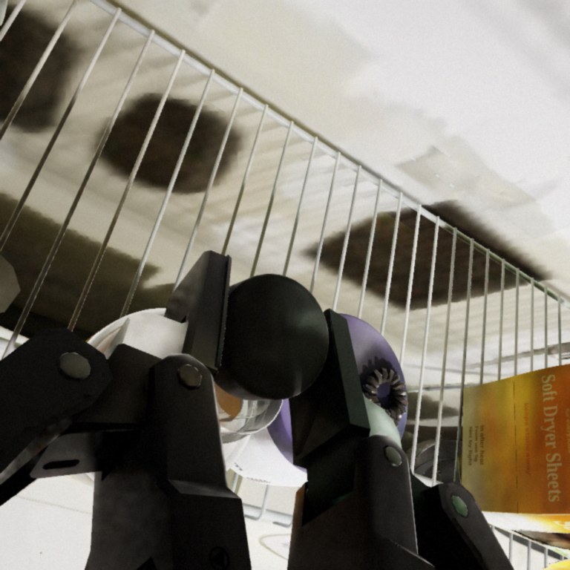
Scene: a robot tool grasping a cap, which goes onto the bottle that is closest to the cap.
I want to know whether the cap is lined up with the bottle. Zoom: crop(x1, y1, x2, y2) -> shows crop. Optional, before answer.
crop(90, 200, 350, 460)
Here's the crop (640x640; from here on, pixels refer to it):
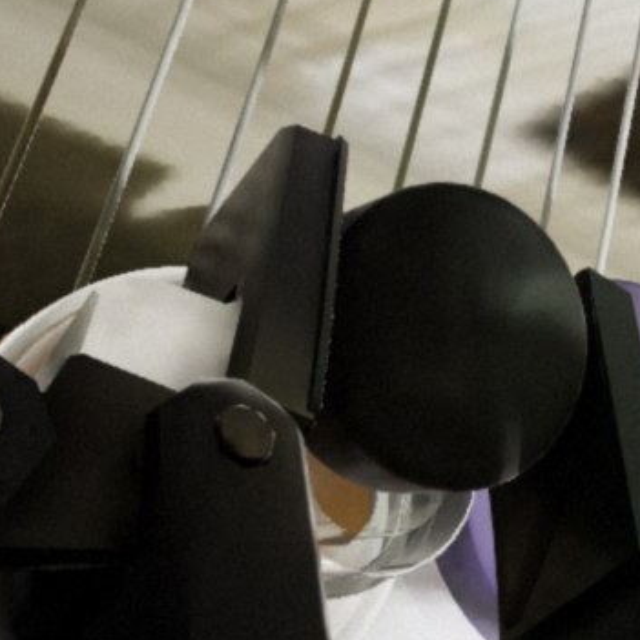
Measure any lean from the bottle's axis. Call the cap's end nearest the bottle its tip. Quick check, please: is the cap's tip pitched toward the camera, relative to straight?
No
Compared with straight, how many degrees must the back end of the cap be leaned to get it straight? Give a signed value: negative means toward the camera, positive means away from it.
+4°
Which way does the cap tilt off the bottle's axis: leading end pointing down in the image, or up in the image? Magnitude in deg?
Up, 2°
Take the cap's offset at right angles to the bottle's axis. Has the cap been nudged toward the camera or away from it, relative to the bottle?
Toward it
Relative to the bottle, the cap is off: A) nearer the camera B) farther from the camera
A
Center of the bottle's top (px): (388, 461)
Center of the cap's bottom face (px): (404, 345)
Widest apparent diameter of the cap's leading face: 292 px
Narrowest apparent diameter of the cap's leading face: 258 px
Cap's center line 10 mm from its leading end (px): (450, 335)
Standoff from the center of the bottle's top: 9.8 mm
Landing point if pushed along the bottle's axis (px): (360, 357)
